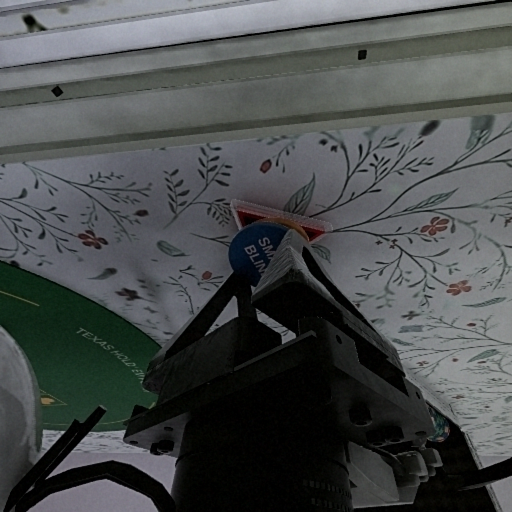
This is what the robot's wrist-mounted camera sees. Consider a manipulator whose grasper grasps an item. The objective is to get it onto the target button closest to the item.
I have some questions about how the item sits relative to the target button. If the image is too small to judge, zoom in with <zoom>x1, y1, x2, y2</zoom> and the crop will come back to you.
<zoom>190, 150, 350, 310</zoom>
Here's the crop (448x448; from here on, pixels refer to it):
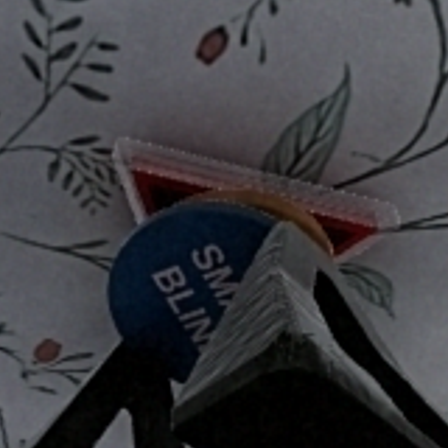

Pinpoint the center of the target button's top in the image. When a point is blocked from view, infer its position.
[232, 286]

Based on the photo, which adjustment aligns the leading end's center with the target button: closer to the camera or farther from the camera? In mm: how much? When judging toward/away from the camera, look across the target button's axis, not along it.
Farther, 4 mm

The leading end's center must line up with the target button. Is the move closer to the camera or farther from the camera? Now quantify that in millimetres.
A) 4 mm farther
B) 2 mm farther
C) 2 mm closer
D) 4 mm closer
A

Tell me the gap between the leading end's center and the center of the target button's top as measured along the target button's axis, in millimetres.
7 mm

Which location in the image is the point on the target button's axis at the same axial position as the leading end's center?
[233, 307]

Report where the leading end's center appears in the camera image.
[217, 295]

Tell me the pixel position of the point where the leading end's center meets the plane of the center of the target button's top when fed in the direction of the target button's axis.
[217, 274]

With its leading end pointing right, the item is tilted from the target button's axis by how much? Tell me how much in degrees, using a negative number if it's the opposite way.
8

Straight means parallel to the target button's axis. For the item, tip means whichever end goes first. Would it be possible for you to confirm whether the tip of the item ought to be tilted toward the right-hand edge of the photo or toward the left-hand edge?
It ought to be tilted toward the left-hand edge.

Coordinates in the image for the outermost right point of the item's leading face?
[325, 302]

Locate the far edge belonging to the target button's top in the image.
[233, 356]

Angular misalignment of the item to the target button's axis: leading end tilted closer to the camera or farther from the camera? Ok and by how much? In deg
Farther, 9°

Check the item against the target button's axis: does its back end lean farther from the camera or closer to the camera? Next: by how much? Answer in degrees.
Closer, 9°

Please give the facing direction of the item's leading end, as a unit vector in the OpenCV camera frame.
[0.18, -0.56, 0.81]
